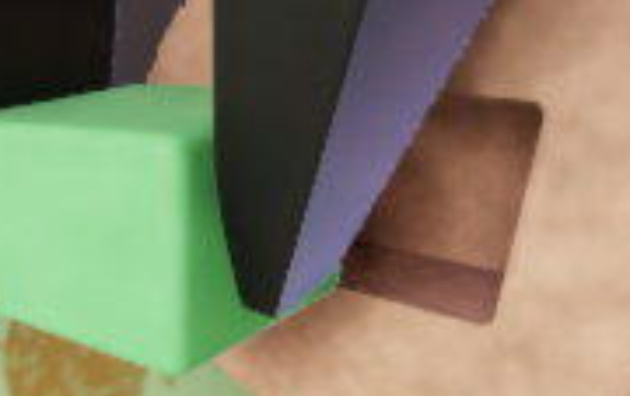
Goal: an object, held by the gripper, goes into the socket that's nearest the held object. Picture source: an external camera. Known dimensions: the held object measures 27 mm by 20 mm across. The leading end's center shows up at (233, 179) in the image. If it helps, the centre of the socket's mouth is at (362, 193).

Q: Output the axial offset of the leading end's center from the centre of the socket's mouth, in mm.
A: 1.7

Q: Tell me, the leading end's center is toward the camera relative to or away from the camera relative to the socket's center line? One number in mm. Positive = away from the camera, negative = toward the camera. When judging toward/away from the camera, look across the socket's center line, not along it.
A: 11.9

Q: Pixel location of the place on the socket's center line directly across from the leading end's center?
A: (355, 197)

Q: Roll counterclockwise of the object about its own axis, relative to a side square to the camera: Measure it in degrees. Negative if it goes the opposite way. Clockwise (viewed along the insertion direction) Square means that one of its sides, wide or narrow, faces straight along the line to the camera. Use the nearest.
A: -22.1

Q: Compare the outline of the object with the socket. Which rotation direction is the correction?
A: Clockwise

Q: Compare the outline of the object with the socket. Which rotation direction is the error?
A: Counterclockwise

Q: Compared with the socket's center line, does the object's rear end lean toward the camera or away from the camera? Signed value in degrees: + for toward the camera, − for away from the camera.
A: -3.4

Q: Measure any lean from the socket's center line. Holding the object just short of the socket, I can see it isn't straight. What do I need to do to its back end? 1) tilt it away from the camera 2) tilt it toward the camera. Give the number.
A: 2

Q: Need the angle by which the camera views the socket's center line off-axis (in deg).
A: 25.5

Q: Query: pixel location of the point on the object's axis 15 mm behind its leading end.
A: (143, 209)

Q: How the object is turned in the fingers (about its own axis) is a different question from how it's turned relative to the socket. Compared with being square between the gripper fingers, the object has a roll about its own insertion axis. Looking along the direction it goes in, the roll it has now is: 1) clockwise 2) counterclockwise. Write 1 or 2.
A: 2

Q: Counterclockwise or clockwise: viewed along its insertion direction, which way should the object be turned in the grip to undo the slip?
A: It should be turned clockwise in the grip.

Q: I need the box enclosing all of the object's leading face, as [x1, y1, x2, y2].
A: [136, 82, 358, 290]
